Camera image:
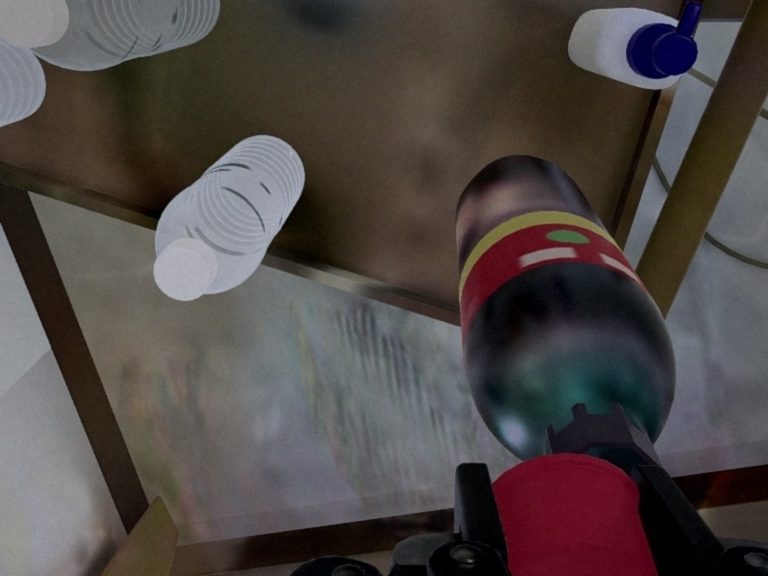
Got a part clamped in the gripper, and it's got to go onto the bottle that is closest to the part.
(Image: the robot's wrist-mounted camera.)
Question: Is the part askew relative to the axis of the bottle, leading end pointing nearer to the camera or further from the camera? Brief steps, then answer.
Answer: Leading end at (559, 511)
10 mm back along its center line: (567, 550)
If it were straight, that would be at (567, 544)
The difference has a component of 6.5 px further from the camera
At about 4.18 px/mm, that's 6.5 / 4.18 = 1.6 mm
Its tail end leans asin(1.6 / 10) = 9° that way, so its leading end points nearer to the camera
=> Nearer

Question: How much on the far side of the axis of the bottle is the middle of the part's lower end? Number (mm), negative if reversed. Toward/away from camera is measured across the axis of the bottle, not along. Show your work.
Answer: Leading end at (559, 511), bottle at (607, 487)
Gap along the axis ≈ 19.5 mm
Pushed straight on, it lands at (546, 457)
Its miss has a component of 43.4 px nearer to the camera
Scale that way ≈ 3.65 px/mm
Offset = 43.4 / 3.65 = 11.9 mm
=> -11.9

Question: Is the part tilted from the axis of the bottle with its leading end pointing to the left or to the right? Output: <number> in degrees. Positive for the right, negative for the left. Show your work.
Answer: Leading end at (559, 511)
10 mm back along its center line: (567, 550)
If it were straight, that would be at (567, 544)
The difference has a component of 1.9 px to the left
At about 5.2 px/mm, that's 1.9 / 5.2 = 0.4 mm
Its tail end leans asin(0.4 / 10) = 2° that way, so its leading end points to the right
=> +2

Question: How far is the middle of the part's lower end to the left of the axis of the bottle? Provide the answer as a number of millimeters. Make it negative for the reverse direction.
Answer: +11.4

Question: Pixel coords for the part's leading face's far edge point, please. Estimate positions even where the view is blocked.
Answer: (576, 563)

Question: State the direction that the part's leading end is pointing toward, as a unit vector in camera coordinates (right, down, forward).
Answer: [0.04, -0.51, 0.86]
